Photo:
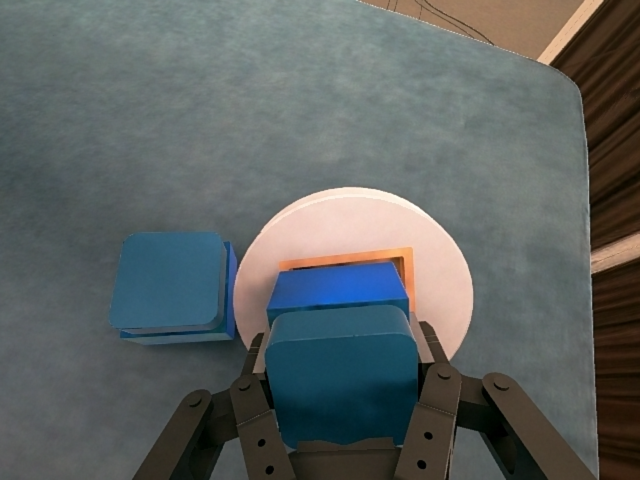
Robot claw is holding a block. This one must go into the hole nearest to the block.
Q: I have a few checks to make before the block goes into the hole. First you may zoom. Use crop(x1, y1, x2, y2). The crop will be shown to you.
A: crop(220, 210, 480, 470)
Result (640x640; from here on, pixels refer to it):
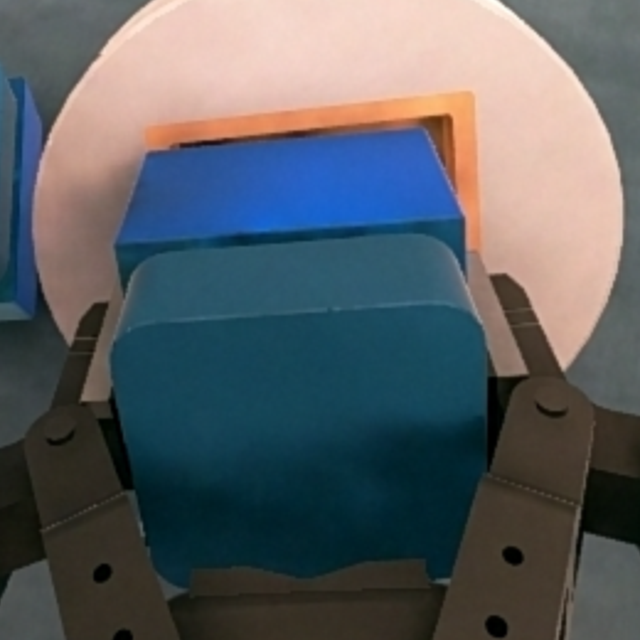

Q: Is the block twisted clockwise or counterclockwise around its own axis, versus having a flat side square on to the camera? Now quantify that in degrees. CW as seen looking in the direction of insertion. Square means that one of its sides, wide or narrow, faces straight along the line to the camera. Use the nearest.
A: 3° counterclockwise

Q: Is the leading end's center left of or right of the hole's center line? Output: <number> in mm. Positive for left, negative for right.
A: 6.3

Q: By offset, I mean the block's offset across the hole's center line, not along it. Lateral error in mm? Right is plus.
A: -6.3 mm

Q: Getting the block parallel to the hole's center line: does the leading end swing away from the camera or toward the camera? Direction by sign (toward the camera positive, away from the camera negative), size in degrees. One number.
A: -1

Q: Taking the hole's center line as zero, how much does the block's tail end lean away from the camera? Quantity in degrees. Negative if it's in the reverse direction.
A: 1

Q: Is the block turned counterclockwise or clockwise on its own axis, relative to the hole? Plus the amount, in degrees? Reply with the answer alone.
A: 1° clockwise

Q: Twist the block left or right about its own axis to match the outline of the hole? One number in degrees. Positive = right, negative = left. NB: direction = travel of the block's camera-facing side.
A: -1

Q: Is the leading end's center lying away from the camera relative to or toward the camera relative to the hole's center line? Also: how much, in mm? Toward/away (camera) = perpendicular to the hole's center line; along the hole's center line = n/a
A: 0.4 mm away

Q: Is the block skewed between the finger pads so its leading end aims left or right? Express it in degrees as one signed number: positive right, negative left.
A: 0

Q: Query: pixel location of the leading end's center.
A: [296, 259]

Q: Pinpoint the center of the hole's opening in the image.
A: [322, 252]

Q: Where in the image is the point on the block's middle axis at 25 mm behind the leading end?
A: [299, 330]

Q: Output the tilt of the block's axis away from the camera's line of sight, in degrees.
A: 34

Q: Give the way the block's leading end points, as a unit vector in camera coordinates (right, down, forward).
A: [0.03, -0.35, 0.94]

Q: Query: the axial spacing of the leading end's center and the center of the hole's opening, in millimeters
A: 1.8

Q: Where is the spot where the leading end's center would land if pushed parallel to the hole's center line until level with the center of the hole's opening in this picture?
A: [296, 255]
